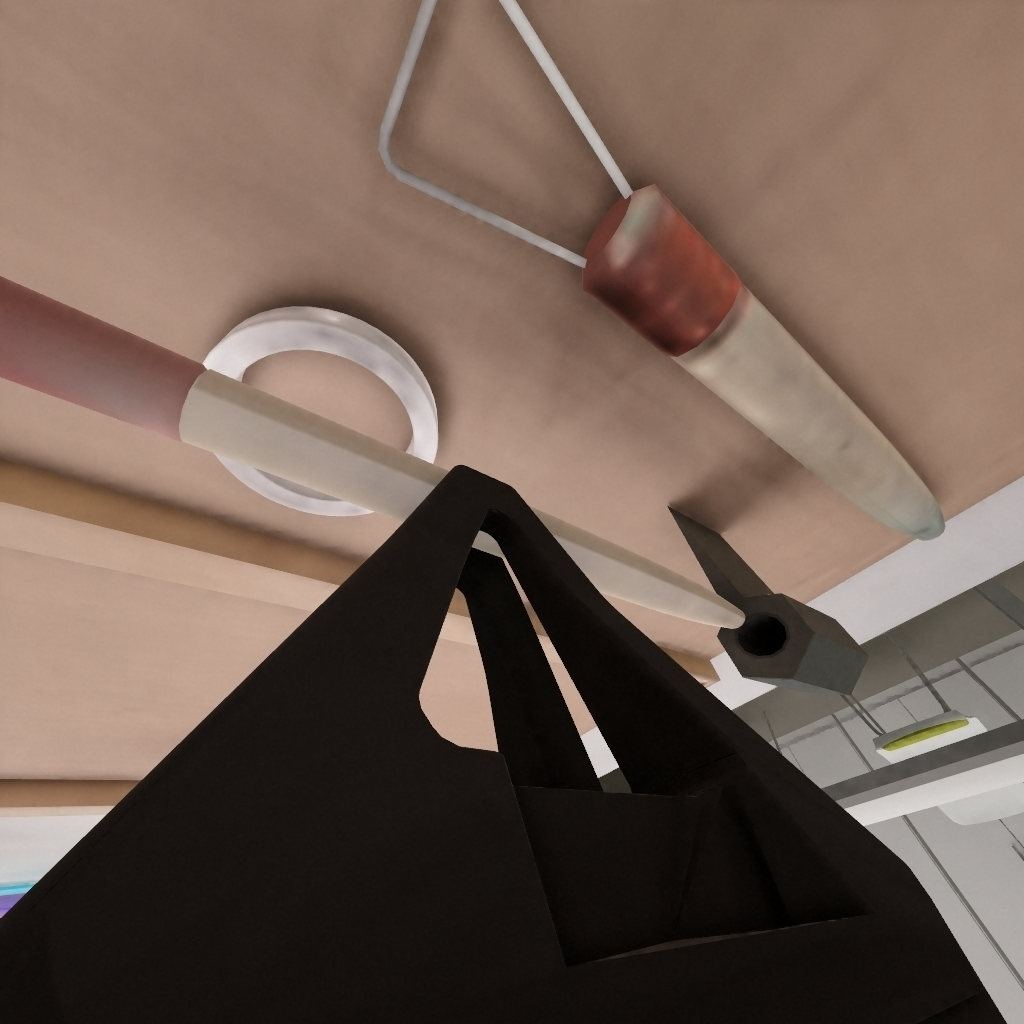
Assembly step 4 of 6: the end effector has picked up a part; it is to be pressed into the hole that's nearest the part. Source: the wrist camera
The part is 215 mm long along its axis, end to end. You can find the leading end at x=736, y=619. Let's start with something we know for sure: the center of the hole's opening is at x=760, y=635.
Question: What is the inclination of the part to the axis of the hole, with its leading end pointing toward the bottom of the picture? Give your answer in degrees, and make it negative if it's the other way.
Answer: 1
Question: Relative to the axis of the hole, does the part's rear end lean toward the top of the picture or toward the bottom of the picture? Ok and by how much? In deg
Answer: 1° up
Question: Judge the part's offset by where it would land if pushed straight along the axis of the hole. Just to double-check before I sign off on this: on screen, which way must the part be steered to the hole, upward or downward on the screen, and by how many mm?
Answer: Downward, 1.9 mm
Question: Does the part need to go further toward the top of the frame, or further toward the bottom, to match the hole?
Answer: Further toward the bottom
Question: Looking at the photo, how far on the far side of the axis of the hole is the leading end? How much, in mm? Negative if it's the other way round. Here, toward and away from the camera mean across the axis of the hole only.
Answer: 7.0
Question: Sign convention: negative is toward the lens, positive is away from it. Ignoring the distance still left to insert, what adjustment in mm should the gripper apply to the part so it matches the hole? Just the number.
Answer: -7.0
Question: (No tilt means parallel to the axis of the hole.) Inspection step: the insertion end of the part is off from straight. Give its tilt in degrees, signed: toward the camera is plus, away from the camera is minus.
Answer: 3°
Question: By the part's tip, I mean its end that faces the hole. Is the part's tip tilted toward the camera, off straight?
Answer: Yes.
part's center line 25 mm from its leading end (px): x=686, y=600
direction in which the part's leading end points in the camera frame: [0.83, 0.35, 0.43]
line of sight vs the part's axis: 33°
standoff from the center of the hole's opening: 2.9 mm
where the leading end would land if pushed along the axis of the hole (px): x=741, y=621
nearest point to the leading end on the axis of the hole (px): x=756, y=633
